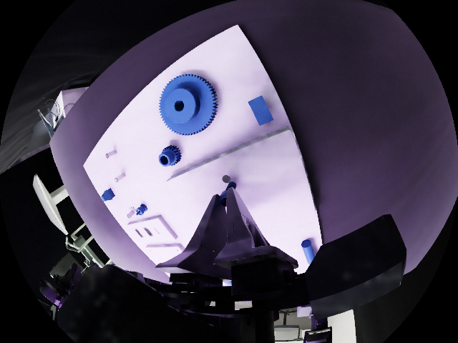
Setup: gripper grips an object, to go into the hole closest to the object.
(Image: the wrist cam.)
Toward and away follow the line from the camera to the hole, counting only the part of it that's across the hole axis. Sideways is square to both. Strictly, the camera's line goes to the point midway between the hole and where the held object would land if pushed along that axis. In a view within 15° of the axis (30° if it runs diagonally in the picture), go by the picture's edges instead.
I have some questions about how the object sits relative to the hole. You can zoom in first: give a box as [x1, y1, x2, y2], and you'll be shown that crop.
[180, 130, 280, 230]
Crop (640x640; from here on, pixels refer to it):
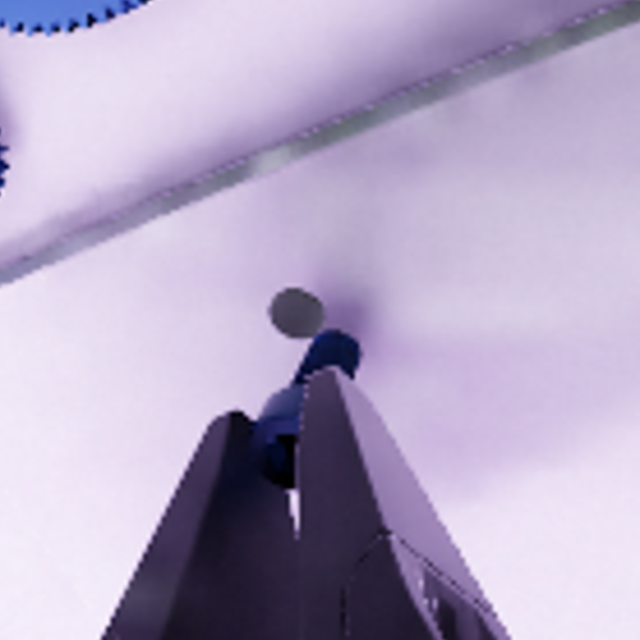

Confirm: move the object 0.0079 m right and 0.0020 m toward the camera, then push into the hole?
No. That move goes the wrong way. Move the object 0.0079 m left and 0.0020 m toward the camera. Then push it straight in.

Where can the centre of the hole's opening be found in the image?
(296, 314)

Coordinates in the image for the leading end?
(335, 352)

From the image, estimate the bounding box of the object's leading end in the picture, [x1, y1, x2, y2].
[309, 328, 361, 374]

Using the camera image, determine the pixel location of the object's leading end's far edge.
(325, 372)

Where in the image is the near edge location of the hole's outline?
(307, 291)

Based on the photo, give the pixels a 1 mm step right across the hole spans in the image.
6.4

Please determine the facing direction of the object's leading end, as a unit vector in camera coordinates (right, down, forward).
[0.23, -0.41, 0.89]

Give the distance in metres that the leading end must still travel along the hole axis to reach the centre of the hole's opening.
0.0020 m

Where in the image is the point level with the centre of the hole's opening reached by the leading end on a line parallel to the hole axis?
(338, 345)
